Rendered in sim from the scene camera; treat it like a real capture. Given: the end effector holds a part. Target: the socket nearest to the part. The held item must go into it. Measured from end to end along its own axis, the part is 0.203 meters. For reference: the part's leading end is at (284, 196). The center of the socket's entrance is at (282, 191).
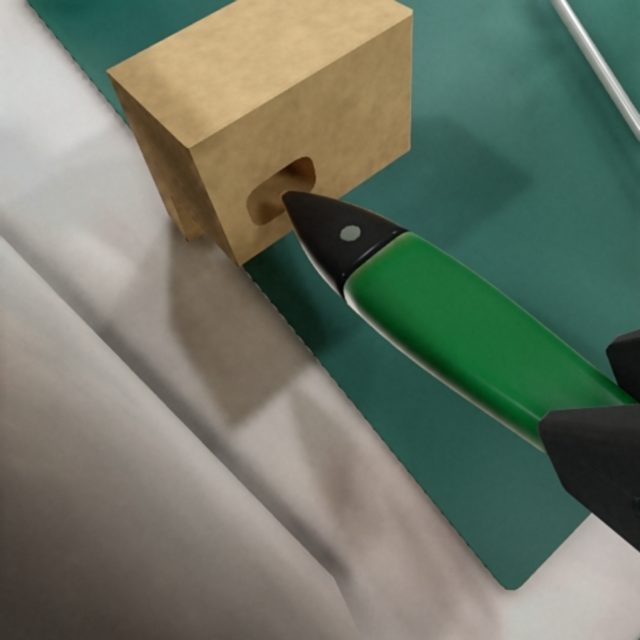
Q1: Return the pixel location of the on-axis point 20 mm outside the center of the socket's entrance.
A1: (329, 233)

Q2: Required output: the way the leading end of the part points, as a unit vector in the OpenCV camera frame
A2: [-0.60, -0.56, 0.57]

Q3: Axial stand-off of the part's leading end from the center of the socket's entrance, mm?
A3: 1.4 mm

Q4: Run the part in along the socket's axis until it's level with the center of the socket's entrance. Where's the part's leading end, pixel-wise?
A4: (281, 193)

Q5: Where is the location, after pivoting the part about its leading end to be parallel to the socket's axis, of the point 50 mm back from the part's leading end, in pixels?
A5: (418, 315)

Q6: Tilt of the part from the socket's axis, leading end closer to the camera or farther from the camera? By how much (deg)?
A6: farther, 6.0°

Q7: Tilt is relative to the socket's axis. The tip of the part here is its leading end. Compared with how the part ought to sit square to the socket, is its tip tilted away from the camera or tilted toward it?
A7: Away from the camera

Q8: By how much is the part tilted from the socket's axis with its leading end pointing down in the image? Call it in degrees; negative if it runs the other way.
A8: +3.2

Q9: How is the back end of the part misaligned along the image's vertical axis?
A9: Tilted up
